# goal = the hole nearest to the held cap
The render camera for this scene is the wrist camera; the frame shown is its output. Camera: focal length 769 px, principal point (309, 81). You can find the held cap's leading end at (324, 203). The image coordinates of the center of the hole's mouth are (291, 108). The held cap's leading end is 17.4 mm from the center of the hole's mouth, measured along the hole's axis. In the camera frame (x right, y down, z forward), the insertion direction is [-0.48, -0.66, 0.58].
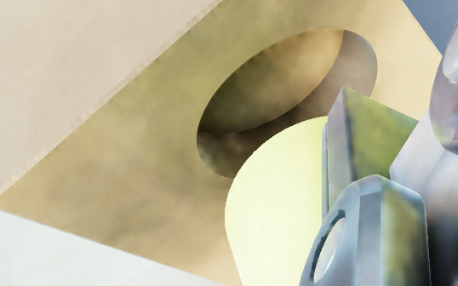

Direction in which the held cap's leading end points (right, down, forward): [-0.28, -0.43, 0.86]
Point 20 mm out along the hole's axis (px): (354, 201)
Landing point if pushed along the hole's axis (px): (271, 123)
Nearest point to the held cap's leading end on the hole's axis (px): (345, 187)

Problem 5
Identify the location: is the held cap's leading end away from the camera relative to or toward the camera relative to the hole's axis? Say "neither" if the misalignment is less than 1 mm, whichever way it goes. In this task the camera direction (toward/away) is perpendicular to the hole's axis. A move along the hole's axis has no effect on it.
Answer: neither

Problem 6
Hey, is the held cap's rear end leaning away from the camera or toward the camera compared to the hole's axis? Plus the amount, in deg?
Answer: Toward, 24°
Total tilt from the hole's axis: 24°
